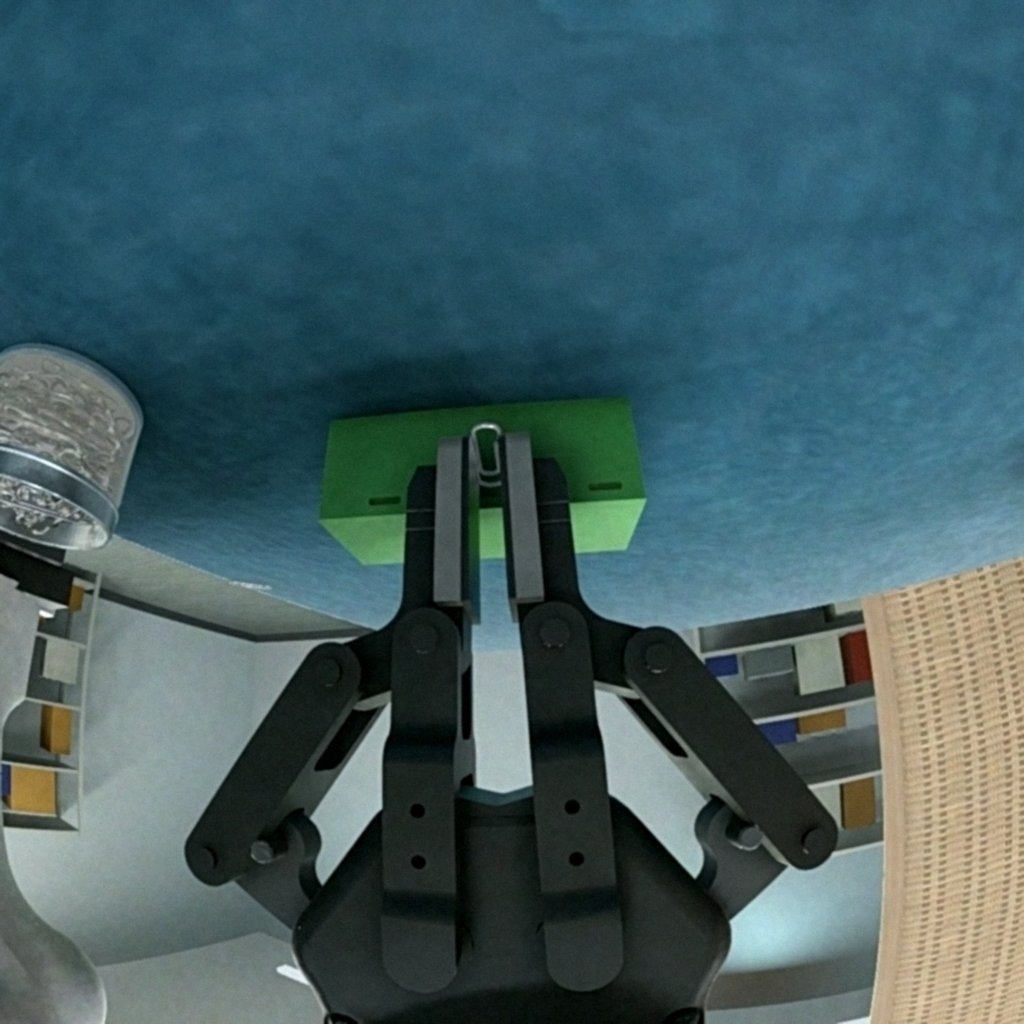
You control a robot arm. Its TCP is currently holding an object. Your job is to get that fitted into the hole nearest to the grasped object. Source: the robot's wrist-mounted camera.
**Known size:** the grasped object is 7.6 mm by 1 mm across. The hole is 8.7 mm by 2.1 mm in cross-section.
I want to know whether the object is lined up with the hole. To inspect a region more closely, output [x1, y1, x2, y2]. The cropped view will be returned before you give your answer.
[410, 410, 520, 520]
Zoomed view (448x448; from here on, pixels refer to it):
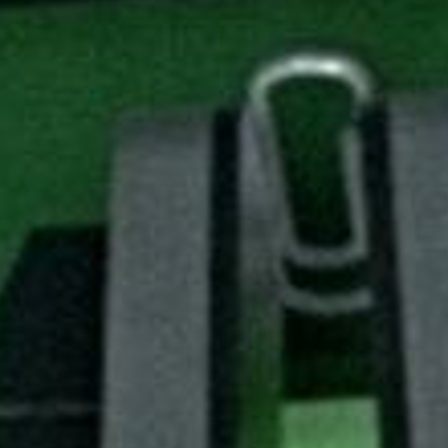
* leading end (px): (336, 307)
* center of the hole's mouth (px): (339, 339)
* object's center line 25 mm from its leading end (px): (301, 97)
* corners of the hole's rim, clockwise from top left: (270, 329), (408, 319), (409, 350), (270, 359)
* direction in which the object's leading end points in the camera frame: [0.04, 0.40, 0.92]
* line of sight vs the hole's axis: 26°
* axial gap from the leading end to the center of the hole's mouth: 0.2 mm
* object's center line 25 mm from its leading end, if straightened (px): (290, 98)
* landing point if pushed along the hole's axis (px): (336, 308)
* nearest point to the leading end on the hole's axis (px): (339, 338)
